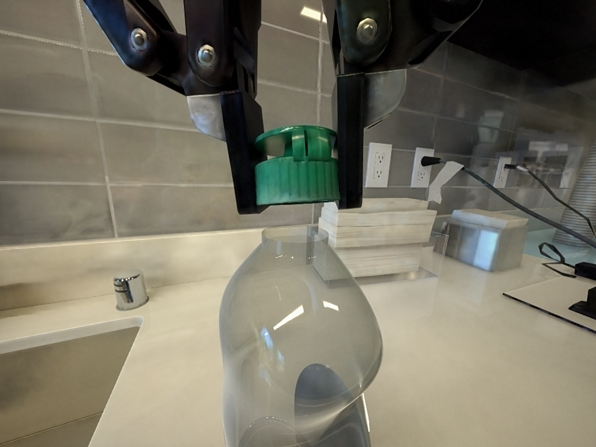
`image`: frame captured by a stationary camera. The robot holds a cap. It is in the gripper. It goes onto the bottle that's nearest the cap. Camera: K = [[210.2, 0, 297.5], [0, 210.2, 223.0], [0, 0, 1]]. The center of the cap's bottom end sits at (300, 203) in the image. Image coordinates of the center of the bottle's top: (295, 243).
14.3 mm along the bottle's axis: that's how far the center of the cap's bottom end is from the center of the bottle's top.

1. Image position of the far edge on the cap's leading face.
(300, 204)
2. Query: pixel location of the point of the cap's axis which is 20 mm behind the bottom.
(297, 143)
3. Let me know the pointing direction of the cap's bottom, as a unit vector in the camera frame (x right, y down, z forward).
[0.06, 1.00, 0.06]
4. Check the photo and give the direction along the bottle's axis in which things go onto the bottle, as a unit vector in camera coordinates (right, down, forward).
[-0.03, 0.97, 0.23]
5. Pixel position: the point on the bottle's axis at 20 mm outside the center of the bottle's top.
(296, 186)
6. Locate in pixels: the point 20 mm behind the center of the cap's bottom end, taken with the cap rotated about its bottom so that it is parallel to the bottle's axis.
(302, 141)
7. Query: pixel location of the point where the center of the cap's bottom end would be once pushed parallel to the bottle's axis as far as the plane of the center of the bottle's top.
(299, 242)
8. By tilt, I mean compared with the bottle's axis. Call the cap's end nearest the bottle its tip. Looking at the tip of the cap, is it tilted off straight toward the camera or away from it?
Toward
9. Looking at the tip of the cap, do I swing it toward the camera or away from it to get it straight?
Away
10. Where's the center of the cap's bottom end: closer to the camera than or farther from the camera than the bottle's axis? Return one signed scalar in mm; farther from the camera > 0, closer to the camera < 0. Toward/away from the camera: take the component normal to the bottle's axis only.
1.5
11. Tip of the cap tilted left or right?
Right
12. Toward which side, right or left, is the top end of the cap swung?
left
